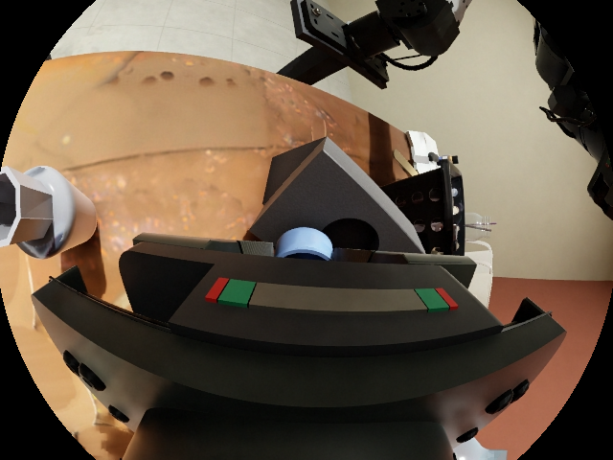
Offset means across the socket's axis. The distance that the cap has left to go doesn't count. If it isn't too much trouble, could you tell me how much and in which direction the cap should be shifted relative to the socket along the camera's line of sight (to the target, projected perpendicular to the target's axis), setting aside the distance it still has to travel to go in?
3.8 mm toward the camera

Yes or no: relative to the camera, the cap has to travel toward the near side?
Yes

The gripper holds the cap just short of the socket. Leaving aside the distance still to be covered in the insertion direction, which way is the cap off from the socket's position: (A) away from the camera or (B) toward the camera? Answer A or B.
A

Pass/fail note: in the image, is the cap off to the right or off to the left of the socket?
Off to the left

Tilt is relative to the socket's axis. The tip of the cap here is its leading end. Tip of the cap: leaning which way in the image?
Left
